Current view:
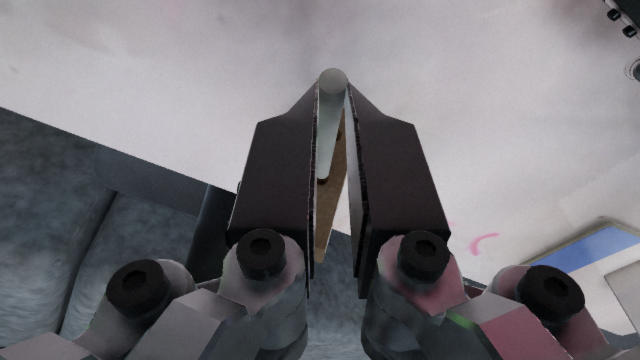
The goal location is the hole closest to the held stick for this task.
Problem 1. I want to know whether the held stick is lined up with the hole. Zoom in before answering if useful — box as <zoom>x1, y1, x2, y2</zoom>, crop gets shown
<zoom>280, 110, 380, 210</zoom>
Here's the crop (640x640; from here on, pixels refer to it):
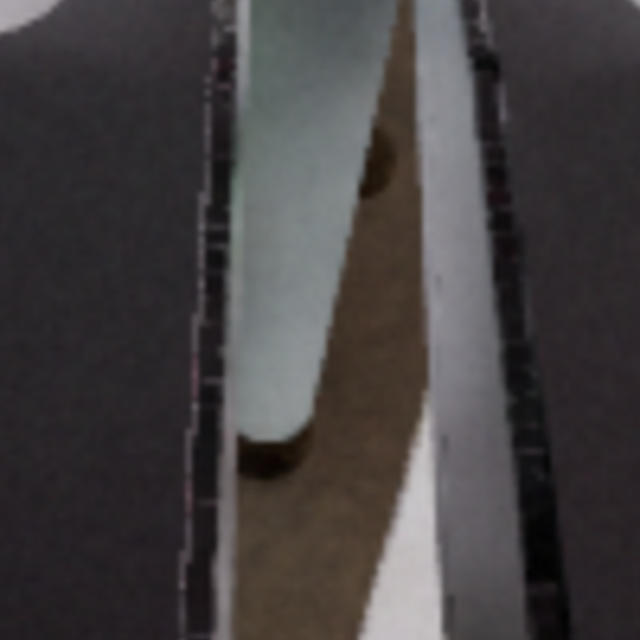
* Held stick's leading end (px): [268, 400]
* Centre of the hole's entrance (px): [261, 432]
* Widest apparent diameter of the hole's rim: 107 px
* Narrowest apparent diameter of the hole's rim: 93 px
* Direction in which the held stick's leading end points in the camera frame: [-0.02, 0.21, 0.98]
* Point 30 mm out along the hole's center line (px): [277, 254]
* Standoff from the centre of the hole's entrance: 6 mm
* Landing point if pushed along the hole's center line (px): [265, 433]
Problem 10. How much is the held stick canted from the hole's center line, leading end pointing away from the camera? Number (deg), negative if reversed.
15
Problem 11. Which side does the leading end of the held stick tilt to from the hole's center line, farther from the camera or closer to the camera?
Farther
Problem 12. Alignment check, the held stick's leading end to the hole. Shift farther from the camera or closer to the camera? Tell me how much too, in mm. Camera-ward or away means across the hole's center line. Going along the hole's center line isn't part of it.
0 mm
